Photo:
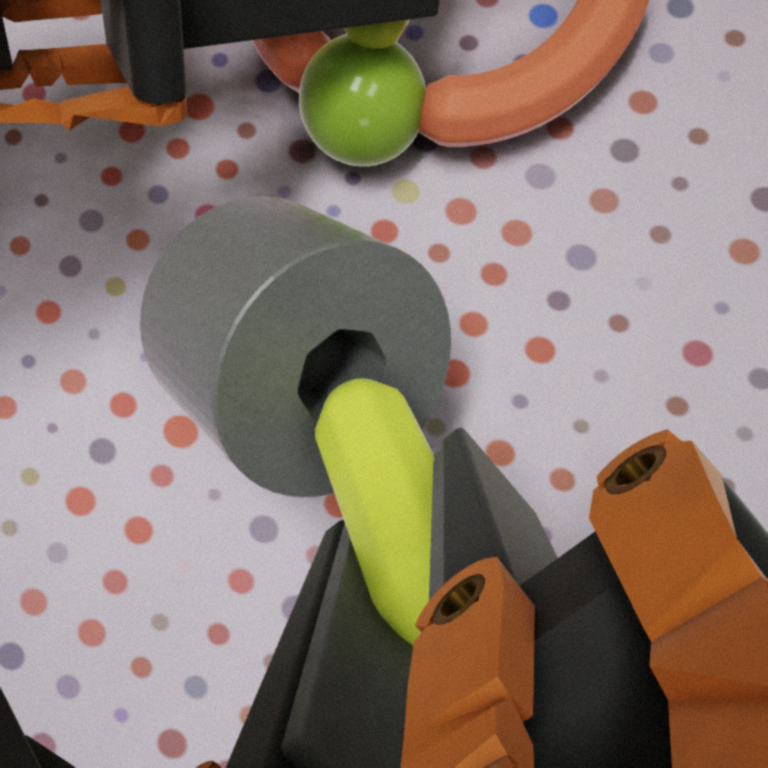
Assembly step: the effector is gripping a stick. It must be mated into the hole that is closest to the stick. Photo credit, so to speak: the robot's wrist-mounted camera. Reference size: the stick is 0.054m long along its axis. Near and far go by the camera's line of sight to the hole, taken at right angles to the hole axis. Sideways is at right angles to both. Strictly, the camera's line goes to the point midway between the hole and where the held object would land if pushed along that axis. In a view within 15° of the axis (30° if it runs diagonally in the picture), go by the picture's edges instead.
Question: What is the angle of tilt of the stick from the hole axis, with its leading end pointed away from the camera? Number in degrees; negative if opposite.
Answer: 4
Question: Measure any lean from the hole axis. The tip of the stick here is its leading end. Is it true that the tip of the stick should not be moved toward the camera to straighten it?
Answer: No
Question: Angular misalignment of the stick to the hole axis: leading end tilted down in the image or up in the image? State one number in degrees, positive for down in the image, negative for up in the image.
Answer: -19
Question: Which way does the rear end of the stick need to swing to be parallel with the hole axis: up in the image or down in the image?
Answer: Up
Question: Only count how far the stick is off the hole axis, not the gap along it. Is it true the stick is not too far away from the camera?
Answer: No
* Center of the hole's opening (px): (343, 376)
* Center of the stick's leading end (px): (355, 403)
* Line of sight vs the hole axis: 39°
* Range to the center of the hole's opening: 16.6 cm
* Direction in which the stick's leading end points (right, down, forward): [-0.28, -0.59, 0.76]
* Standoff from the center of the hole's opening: 2.9 mm
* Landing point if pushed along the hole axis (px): (347, 397)
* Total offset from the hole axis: 4.9 mm
